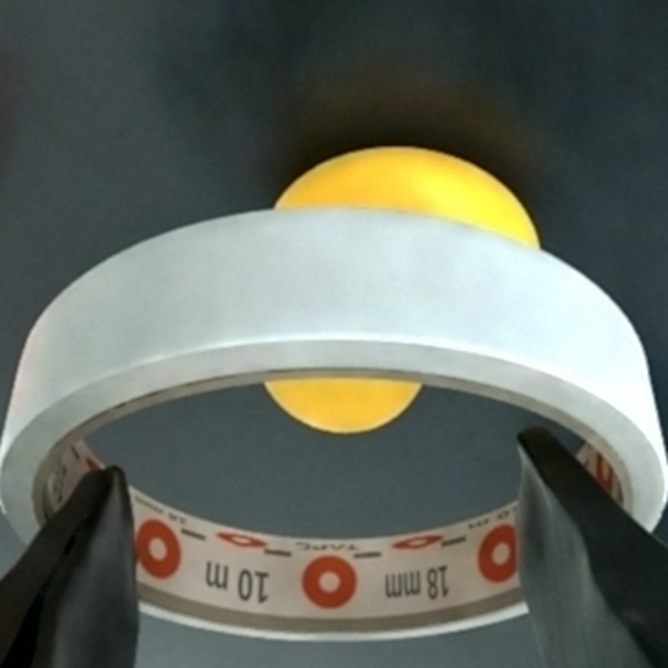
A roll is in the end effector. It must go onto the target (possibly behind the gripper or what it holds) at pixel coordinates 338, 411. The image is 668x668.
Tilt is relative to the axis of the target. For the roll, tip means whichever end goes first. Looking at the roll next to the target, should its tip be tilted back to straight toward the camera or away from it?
Its tip should be tilted back away from the camera.

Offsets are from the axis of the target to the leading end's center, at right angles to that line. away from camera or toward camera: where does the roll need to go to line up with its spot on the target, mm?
away from camera, 6.2 mm

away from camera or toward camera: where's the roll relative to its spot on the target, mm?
toward camera, 6.2 mm

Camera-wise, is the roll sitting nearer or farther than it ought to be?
nearer

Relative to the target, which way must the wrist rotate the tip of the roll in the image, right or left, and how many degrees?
Right, 4 degrees

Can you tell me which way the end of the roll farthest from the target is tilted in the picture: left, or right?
Right
